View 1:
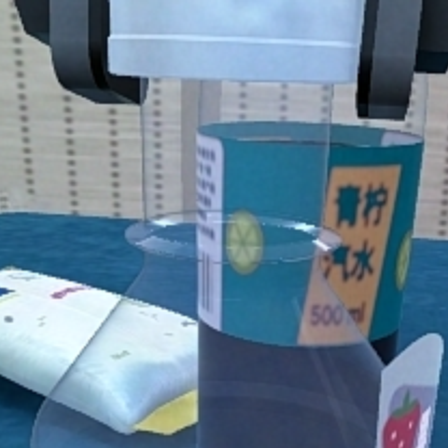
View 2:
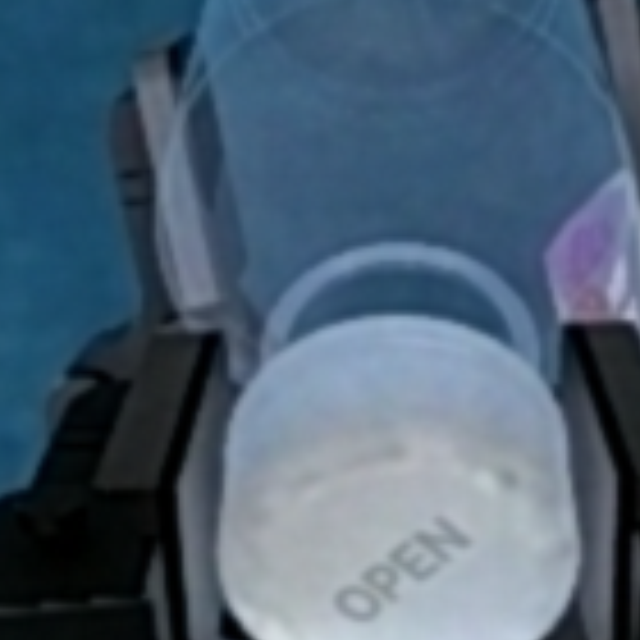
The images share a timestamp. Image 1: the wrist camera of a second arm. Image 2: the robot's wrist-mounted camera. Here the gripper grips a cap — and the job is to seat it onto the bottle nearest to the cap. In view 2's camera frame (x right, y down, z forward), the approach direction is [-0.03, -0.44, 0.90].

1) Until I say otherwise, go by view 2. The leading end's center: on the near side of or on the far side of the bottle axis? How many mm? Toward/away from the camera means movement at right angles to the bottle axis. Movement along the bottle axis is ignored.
2.4 mm to the near side

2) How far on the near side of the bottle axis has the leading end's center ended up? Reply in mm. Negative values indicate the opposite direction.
2.4
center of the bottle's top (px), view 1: [234, 225]
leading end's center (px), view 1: [236, 77]
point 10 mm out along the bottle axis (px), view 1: [236, 150]
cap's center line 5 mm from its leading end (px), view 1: [237, 35]
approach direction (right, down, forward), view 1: [-0.04, 0.90, 0.43]
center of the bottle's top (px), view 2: [401, 372]
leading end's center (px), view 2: [397, 459]
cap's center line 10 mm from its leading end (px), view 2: [397, 523]
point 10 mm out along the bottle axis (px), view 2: [402, 426]
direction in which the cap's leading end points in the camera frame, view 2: [-0.02, -0.43, 0.90]
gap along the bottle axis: 18.8 mm
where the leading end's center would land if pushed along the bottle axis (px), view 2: [394, 353]
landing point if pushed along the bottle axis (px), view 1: [233, 222]

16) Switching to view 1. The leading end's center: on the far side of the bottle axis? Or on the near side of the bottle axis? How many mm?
2.5 mm to the far side

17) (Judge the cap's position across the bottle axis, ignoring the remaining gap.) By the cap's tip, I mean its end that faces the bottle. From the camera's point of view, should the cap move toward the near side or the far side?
Toward the near side.
